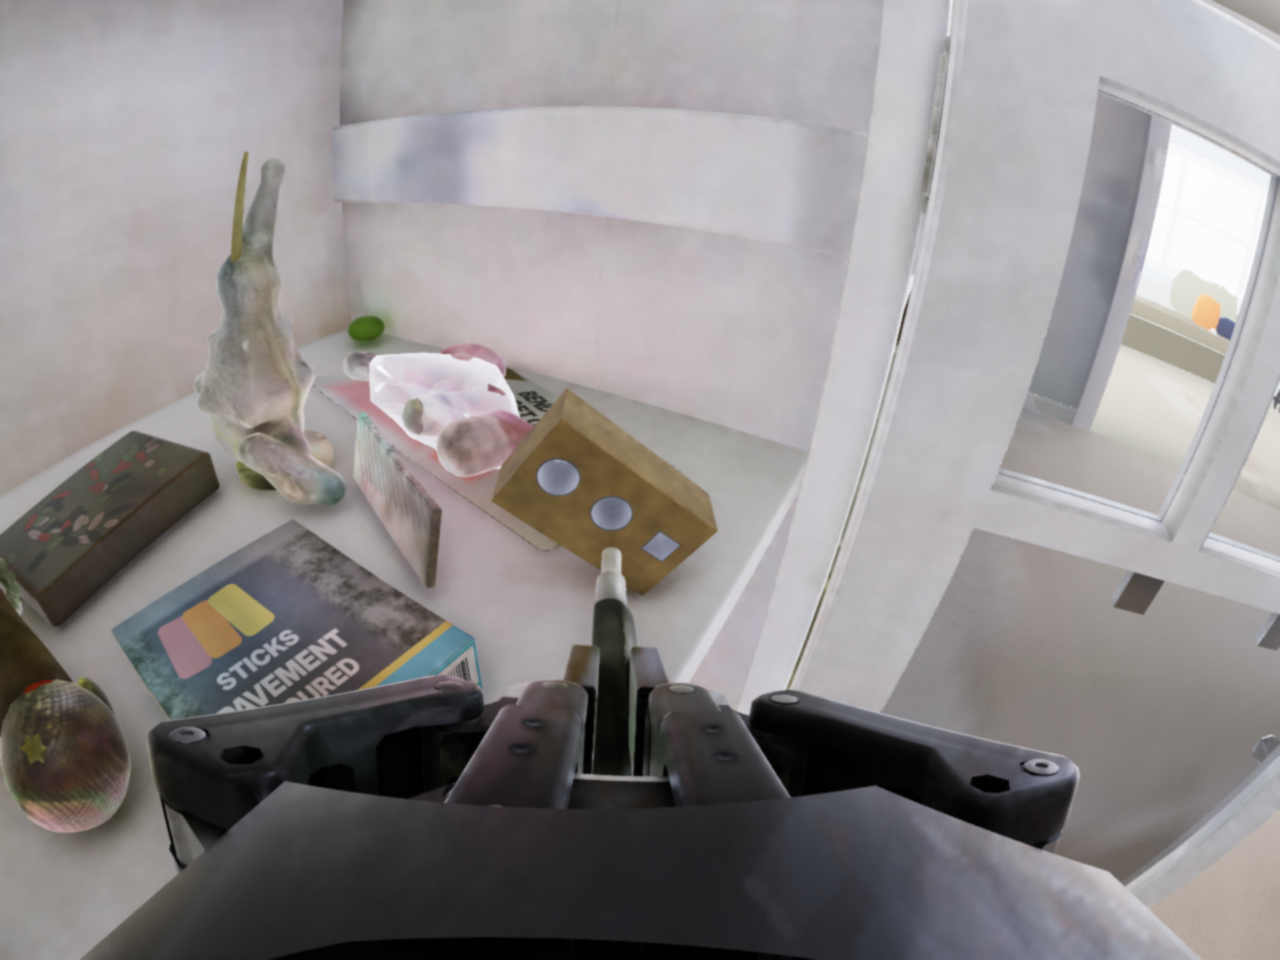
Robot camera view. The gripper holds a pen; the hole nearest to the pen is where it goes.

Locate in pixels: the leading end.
(611, 553)
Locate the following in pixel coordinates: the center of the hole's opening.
(611, 513)
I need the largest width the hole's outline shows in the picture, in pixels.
40 px
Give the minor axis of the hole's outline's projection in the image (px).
32 px
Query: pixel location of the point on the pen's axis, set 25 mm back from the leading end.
(611, 616)
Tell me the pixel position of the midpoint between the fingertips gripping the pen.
(614, 686)
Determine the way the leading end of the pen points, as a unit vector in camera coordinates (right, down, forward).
[-0.03, -0.64, 0.77]
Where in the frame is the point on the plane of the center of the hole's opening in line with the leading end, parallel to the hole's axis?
(611, 514)
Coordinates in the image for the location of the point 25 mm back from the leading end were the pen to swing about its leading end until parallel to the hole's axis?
(611, 609)
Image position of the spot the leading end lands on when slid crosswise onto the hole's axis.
(611, 552)
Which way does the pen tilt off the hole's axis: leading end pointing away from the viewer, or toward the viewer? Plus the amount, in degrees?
Toward, 7°
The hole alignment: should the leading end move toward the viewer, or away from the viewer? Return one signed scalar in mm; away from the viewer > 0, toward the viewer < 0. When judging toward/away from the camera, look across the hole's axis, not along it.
-0.3
